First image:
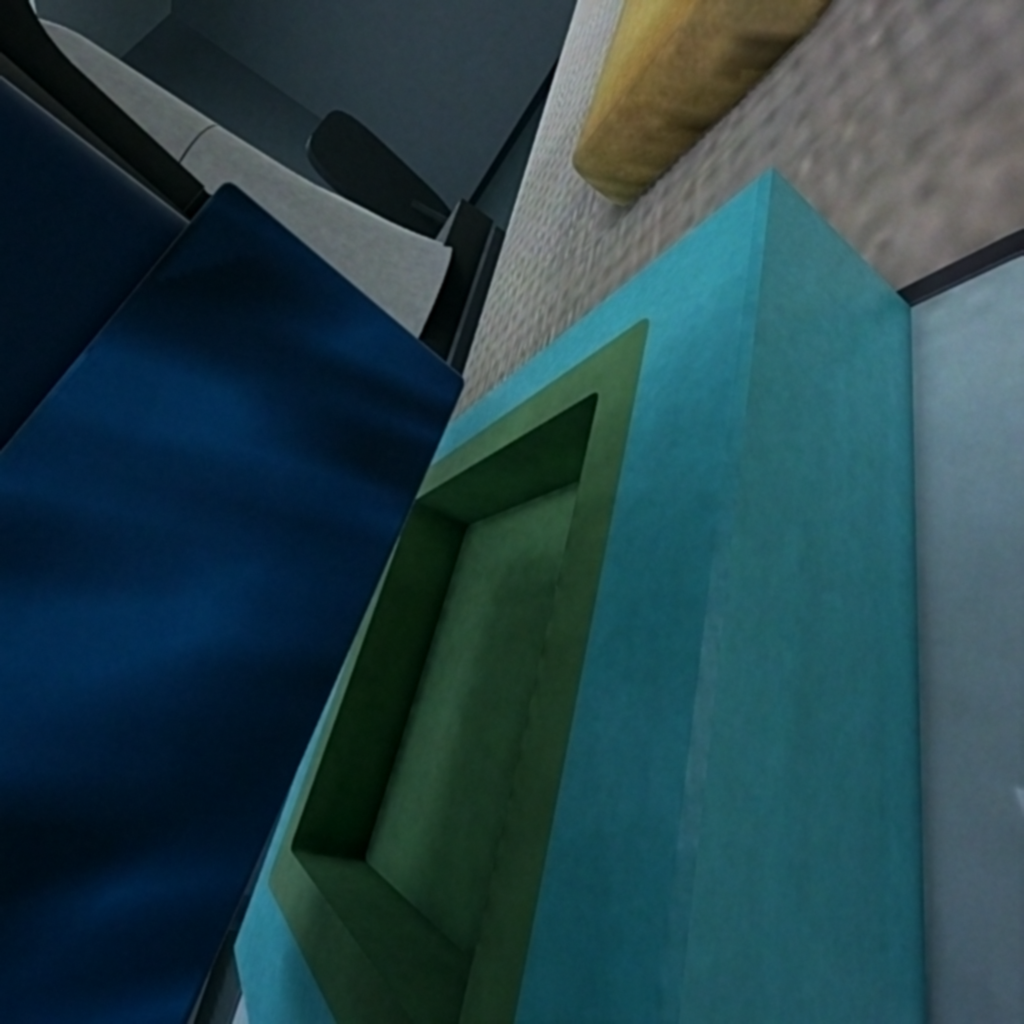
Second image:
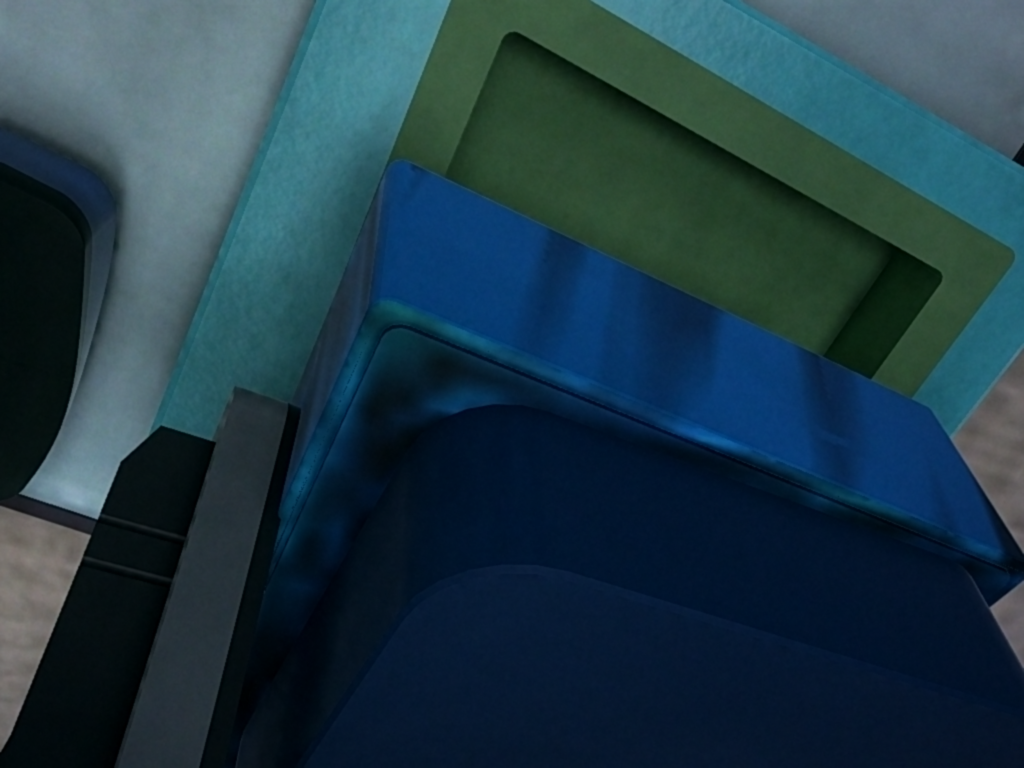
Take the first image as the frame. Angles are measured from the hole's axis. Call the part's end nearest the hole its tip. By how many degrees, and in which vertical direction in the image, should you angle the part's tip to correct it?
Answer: 4.8° up
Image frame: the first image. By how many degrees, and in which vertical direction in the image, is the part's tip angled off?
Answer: 4.8° down
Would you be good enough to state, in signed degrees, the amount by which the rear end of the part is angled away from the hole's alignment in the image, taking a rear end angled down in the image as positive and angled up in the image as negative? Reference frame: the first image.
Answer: -4.8°
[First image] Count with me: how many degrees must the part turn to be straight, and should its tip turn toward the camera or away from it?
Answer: 11.2 degrees, toward the camera.
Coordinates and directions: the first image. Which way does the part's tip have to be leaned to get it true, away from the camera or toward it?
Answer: Toward
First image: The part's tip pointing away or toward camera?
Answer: away
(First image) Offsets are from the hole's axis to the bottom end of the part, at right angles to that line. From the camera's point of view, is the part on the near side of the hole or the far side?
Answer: The near side.
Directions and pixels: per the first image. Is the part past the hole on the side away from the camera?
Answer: No
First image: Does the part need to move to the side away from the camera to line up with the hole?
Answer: Yes
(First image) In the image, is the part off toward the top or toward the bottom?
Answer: Bottom
